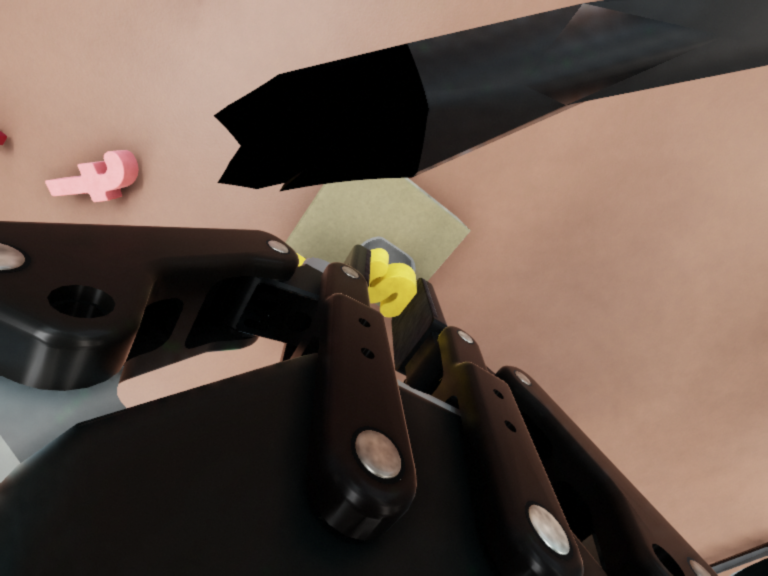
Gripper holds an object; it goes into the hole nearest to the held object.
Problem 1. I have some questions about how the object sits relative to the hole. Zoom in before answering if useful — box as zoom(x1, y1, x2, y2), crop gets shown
zoom(320, 190, 470, 340)
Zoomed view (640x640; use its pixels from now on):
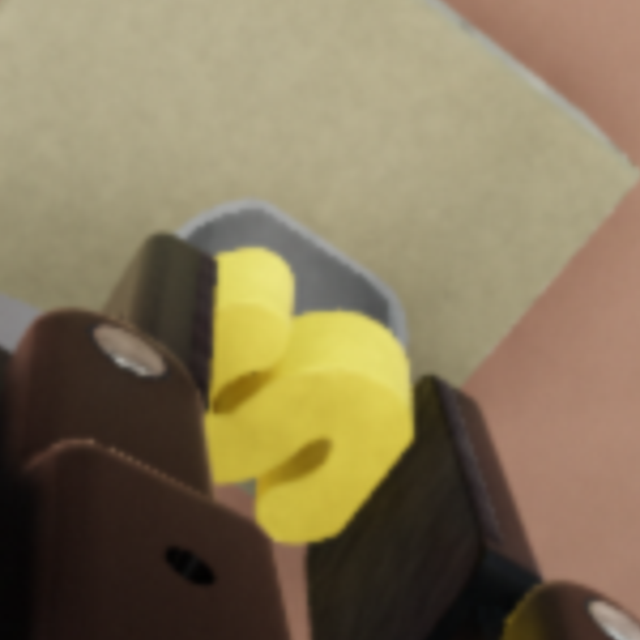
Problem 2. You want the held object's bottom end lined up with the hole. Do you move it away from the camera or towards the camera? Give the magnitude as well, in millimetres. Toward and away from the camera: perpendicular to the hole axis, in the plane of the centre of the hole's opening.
away, 2.7 mm
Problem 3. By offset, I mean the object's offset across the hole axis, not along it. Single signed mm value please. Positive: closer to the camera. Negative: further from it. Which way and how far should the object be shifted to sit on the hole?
-2.7
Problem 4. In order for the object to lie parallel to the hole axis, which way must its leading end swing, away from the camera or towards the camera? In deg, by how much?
away, 7°
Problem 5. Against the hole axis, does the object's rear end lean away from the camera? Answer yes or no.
yes
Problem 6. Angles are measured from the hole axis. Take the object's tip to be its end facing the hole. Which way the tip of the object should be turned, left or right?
It should be turned to the left.
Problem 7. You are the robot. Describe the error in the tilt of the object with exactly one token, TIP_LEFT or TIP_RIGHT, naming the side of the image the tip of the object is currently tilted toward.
TIP_RIGHT
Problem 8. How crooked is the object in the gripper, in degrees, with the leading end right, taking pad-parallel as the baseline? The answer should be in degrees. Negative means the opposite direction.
-2
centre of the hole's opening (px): (271, 332)
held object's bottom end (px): (275, 368)
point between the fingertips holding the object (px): (264, 399)
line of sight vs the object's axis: 30°
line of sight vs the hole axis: 21°
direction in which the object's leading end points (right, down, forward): [0.04, -0.52, 0.85]
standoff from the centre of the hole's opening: 16.2 mm
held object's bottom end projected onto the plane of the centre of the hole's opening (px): (268, 308)
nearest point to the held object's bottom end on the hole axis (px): (278, 394)
